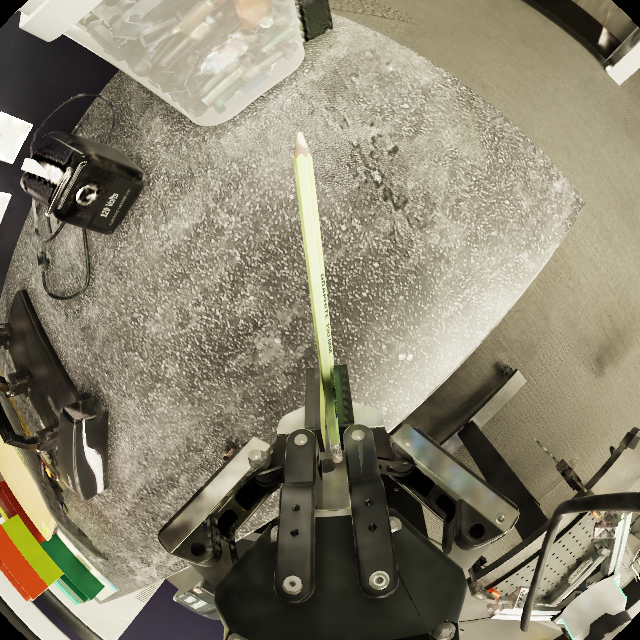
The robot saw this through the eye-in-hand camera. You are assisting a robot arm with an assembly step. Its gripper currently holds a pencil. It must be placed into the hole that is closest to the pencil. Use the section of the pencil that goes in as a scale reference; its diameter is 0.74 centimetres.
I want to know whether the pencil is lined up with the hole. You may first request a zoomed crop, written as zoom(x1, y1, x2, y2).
zoom(290, 400, 390, 500)
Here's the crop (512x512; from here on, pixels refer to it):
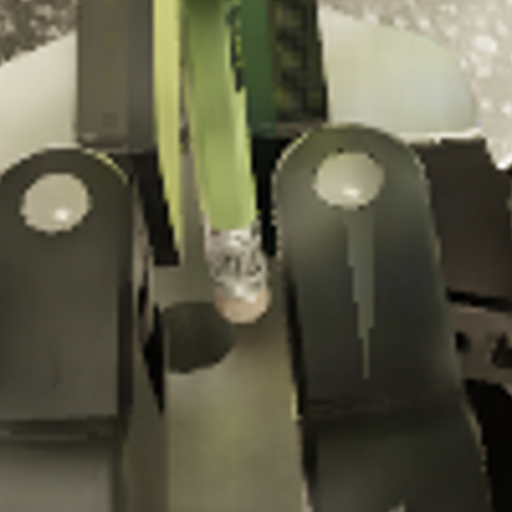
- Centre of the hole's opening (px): (189,336)
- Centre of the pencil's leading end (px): (242,303)
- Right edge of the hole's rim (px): (235,325)
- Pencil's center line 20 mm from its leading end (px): (231,205)
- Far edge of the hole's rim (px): (181,301)
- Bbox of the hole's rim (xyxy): [143, 300, 236, 373]
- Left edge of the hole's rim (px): (144,346)
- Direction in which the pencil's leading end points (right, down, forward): [0.10, 0.90, 0.43]
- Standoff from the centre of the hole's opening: 3.1 mm
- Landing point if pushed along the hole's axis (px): (245,316)
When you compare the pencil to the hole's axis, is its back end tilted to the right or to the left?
Right
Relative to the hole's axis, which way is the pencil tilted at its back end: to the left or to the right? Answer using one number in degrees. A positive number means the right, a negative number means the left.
4
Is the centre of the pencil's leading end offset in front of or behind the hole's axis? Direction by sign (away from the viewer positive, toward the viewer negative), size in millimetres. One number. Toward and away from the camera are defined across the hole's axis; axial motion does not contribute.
1.1
